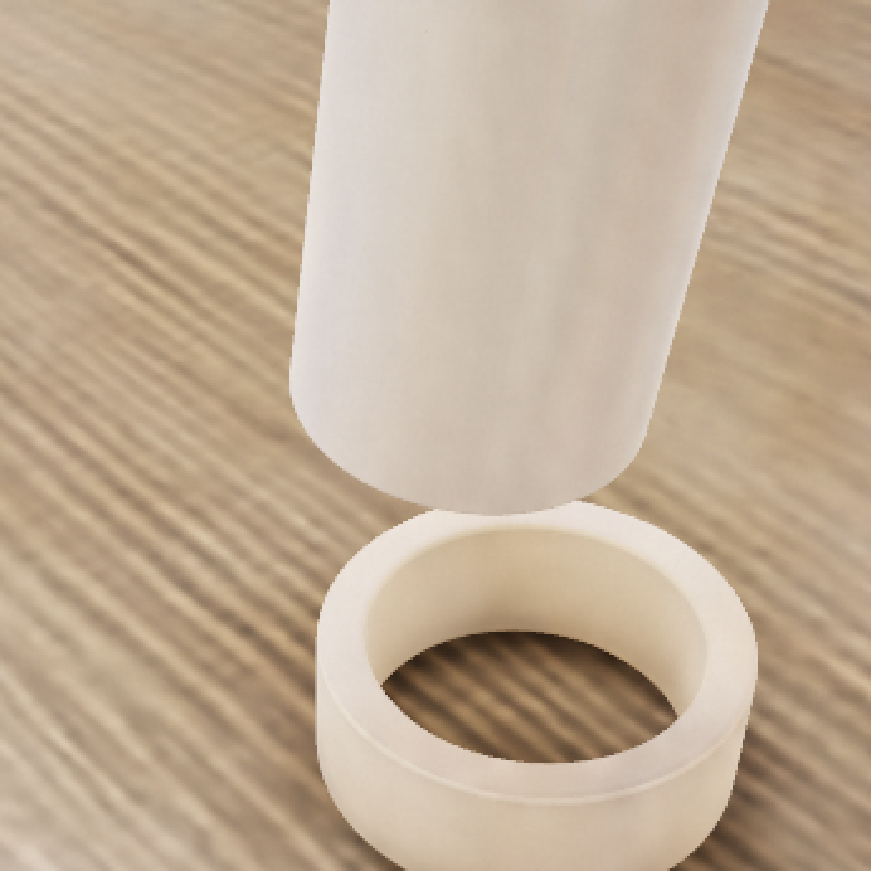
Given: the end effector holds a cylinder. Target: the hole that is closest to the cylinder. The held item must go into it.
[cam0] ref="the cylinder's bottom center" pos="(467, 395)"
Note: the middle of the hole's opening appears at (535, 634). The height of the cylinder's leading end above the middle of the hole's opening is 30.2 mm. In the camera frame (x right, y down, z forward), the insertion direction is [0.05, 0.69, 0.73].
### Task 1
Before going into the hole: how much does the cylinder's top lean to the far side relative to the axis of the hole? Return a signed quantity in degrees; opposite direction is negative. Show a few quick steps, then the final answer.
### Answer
If it were straight, the cylinder would be seen about 53° from end-on
It's seen about 51° from end-on
Its top leans 53 - 51 = 2° to the near side, so its bottom points to the far side
So: -2
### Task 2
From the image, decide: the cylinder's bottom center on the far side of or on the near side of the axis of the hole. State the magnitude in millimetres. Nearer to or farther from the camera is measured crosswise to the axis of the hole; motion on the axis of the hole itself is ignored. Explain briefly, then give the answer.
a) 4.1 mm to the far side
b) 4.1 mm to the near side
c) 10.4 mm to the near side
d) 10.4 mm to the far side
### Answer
Bottom at (467, 395), hole at (535, 634)
Gap along the axis ≈ 30.2 mm
Pushed straight in, it lands at (449, 658)
Its miss has a component of 30.5 px to the near side
Scale that way ≈ 7.52 px/mm
Offset = 30.5 / 7.52 = 4.1 mm
So: b
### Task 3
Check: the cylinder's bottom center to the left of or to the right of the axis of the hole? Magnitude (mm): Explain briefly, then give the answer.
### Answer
Bottom at (467, 395), hole at (535, 634)
Gap along the axis ≈ 30.2 mm
Pushed straight in, it lands at (449, 658)
Its miss has a component of 83.0 px left
Scale that way ≈ 10.89 px/mm
Offset = 83.0 / 10.89 = 7.6 mm
So: 7.6 mm left
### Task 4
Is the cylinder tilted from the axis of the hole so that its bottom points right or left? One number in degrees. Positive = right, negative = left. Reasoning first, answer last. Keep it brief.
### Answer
Bottom at (467, 395)
30 mm back along its center line: (531, 62)
If it were straight, that would be at (491, 53)
The difference has a component of 41.2 px right
At about 14.34 px/mm, that's 41.2 / 14.34 = 2.9 mm
Its top leans asin(2.9 / 30) = 6° that way, so its bottom points left
So: -6
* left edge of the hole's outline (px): (364, 620)
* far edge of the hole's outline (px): (543, 522)
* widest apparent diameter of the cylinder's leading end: 360 px
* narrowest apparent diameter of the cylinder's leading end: 227 px
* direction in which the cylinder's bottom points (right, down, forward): [-0.04, 0.66, 0.75]
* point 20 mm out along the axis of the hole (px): (553, 467)
